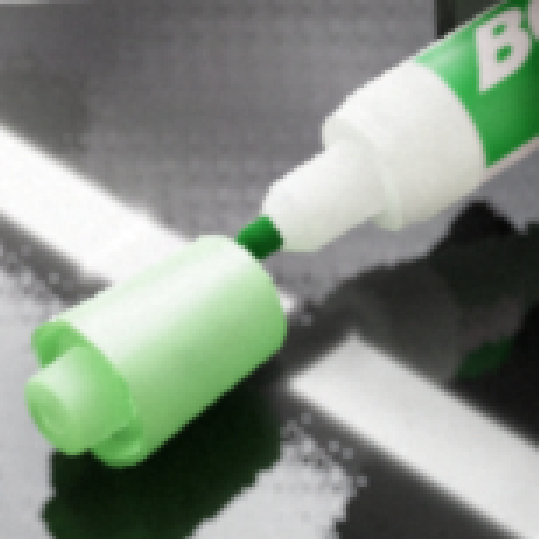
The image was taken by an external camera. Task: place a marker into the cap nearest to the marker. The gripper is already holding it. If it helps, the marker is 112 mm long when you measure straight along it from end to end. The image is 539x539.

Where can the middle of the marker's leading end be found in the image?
(230, 257)
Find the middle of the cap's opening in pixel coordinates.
(237, 294)
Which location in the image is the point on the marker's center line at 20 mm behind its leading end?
(368, 170)
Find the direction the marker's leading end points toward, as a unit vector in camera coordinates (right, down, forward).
[-0.83, 0.53, -0.15]
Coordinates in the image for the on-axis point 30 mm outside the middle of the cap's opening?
(414, 177)
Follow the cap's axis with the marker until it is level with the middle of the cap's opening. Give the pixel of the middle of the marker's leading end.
(206, 273)
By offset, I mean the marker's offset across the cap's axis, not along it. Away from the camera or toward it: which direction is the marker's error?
Away from the camera.
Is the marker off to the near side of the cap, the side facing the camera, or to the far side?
far
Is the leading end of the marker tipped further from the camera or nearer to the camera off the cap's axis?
Further
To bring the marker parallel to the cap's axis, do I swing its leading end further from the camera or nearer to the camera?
Nearer
